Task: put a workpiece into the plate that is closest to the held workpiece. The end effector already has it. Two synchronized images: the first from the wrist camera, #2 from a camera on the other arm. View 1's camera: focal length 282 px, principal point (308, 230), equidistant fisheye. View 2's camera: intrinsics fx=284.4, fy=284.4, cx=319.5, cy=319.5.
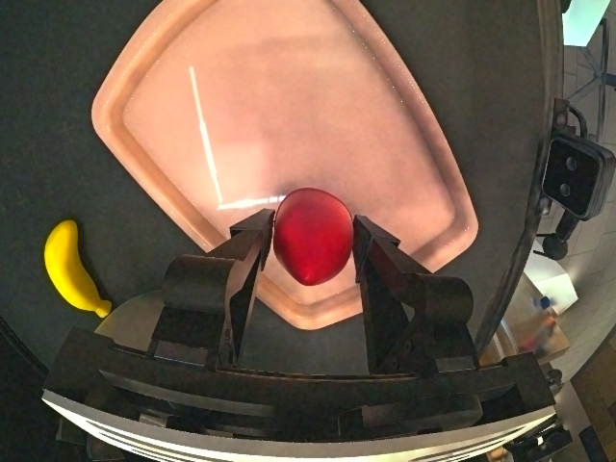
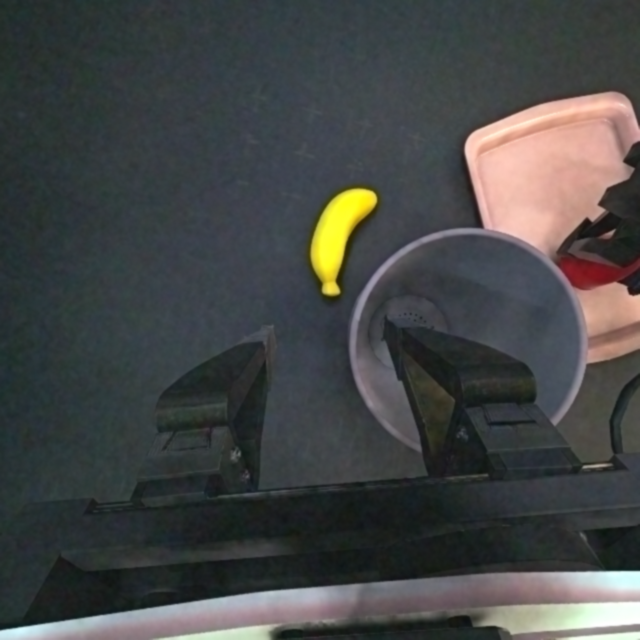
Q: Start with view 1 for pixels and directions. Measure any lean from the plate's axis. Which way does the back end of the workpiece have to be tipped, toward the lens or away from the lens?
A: Away from the lens
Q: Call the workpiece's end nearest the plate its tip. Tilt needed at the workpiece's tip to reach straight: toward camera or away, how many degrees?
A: Toward, 6.6°
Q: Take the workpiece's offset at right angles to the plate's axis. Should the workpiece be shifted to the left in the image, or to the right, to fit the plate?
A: It should be shifted to the left.
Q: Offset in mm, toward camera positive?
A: -30.2 mm
